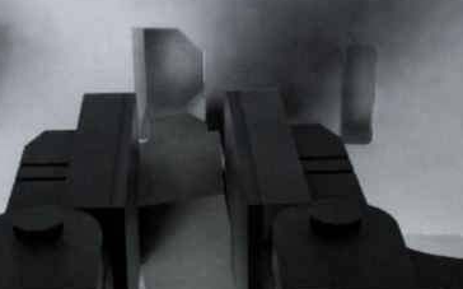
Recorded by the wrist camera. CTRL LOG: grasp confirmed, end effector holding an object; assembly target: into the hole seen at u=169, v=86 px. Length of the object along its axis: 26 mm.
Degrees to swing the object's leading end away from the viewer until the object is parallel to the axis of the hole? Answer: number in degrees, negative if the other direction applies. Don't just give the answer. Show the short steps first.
If it were straight, the object would be seen about 34° from end-on
It's seen about 32° from end-on
Its rear end leans 34 - 32 = 2° toward the viewer, so its leading end points away from the viewer
So: -2
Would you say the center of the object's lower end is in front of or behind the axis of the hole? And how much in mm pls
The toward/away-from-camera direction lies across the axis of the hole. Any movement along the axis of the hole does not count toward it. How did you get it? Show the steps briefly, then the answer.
Leading end at (185, 162), hole at (169, 86)
Gap along the axis ≈ 3.1 mm
Pushed straight in, it lands at (186, 151)
Its miss has a component of 61.0 px away from the viewer
Scale that way ≈ 5.76 px/mm
Offset = 61.0 / 5.76 = 10.6 mm
So: 10.6 mm behind
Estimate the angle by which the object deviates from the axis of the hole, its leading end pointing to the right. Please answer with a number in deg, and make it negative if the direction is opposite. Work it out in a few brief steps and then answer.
Leading end at (185, 162)
20 mm back along its center line: (188, 241)
If it were straight, that would be at (171, 244)
The difference has a component of 15.6 px to the right
At about 7.48 px/mm, that's 15.6 / 7.48 = 2.1 mm
Its rear end leans asin(2.1 / 20) = 6° that way, so its leading end points to the left
So: -6
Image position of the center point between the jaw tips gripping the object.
(183, 182)
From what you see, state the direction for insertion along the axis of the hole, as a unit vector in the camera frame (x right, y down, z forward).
[0.13, -0.53, 0.84]
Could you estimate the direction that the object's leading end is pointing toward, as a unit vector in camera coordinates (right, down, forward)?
[0.02, -0.51, 0.86]
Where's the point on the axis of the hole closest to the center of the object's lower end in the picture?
(167, 96)
